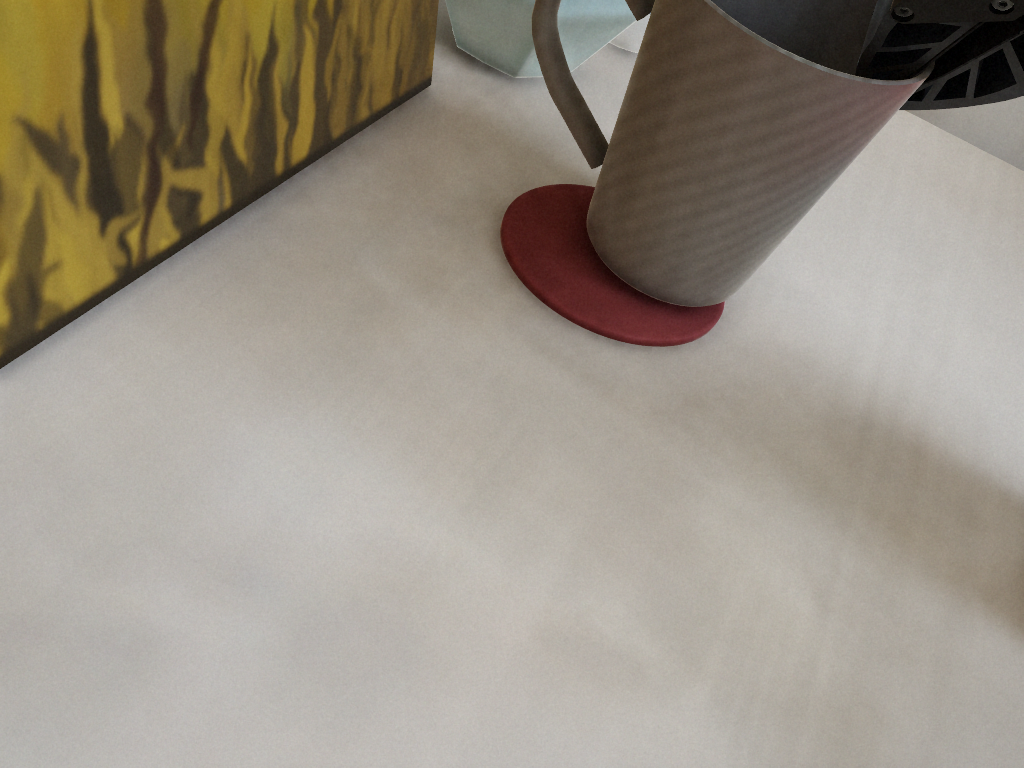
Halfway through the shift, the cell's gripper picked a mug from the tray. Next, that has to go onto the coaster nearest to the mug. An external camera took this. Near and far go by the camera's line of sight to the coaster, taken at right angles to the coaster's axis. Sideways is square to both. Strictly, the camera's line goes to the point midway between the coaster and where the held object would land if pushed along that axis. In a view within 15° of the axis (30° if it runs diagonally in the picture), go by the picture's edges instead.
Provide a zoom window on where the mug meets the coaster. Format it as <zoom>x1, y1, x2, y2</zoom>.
<zoom>400, 0, 890, 490</zoom>
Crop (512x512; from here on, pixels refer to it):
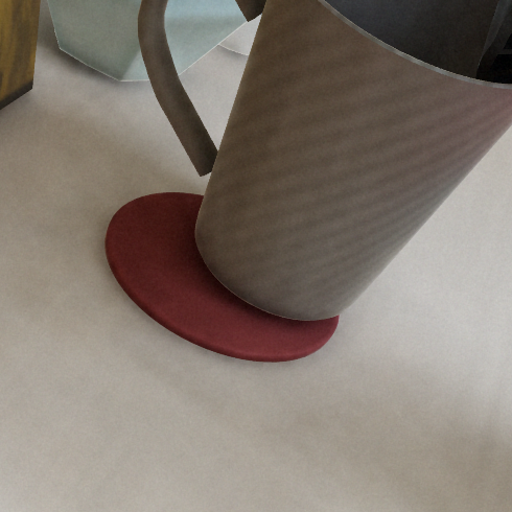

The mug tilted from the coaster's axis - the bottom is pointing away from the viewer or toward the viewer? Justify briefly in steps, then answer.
Bottom at [275, 260]
50 mm back along its center line: [337, 148]
If it were straight, that would be at [336, 144]
The difference has a component of 3.6 px toward the viewer
At about 1.32 px/mm, that's 3.6 / 1.32 = 2.7 mm
Its upper end leans asin(2.7 / 50) = 3° that way, so its bottom points away from the viewer
Answer: away

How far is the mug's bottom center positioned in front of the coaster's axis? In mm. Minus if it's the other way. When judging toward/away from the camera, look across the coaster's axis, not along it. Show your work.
Bottom at [275, 260], coaster at [226, 267]
Gap along the axis ≈ 3.9 mm
Pushed straight on, it lands at [270, 268]
Its miss has a component of 19.1 px away from the viewer
Scale that way ≈ 1.5 px/mm
Offset = 19.1 / 1.5 = 12.7 mm
Answer: -12.7

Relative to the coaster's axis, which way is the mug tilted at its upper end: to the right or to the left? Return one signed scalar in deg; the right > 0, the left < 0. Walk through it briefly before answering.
Bottom at [275, 260]
50 mm back along its center line: [337, 148]
If it were straight, that would be at [336, 144]
The difference has a component of 2.4 px to the right
At about 3.04 px/mm, that's 2.4 / 3.04 = 0.8 mm
Its upper end leans asin(0.8 / 50) = 1° that way, so its bottom points to the left
Answer: 1

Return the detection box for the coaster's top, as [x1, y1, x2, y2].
[107, 191, 341, 355]

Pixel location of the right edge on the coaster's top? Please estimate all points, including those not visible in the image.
[339, 324]
